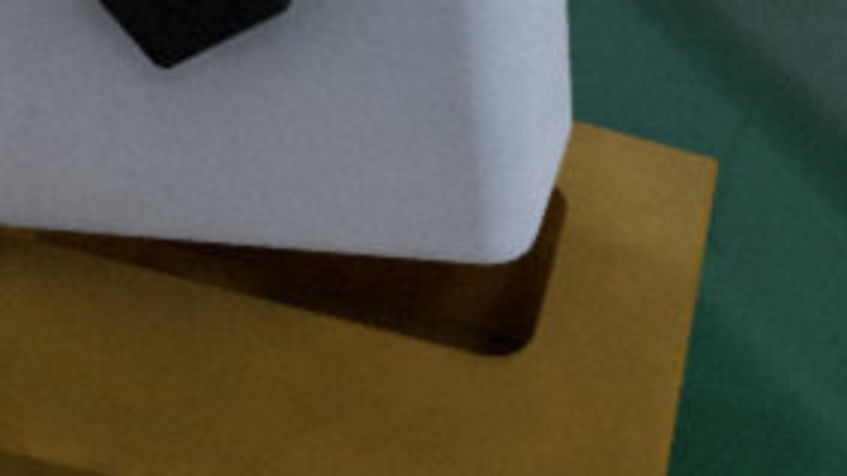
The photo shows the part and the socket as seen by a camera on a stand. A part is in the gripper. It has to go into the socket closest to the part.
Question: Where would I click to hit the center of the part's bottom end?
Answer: [285, 170]

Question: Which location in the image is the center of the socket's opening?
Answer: [278, 198]

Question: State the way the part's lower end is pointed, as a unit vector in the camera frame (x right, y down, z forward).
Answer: [-0.03, 0.75, 0.66]

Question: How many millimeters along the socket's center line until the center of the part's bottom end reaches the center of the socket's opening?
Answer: 7.1 mm

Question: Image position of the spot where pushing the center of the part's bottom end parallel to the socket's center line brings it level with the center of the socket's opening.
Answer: [279, 221]

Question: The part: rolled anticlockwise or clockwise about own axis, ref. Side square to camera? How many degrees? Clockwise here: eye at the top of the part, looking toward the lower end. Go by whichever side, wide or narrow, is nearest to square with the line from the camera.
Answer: Clockwise, 21.9 degrees

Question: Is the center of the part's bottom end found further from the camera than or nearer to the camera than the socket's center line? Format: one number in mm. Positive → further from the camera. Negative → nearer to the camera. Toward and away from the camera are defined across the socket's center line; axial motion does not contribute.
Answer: -3.9

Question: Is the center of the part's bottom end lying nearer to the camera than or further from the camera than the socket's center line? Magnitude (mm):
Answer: Nearer, 3.9 mm

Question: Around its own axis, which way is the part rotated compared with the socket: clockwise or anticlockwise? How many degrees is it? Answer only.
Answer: Clockwise, 1.1 degrees

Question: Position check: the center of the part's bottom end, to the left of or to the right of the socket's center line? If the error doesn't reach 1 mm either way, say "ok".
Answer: ok

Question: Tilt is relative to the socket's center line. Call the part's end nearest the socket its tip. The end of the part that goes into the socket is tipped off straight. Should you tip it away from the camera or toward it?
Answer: away

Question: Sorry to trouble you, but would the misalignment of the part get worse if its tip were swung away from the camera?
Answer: No

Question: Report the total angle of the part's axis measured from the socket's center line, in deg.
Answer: 14.0 degrees
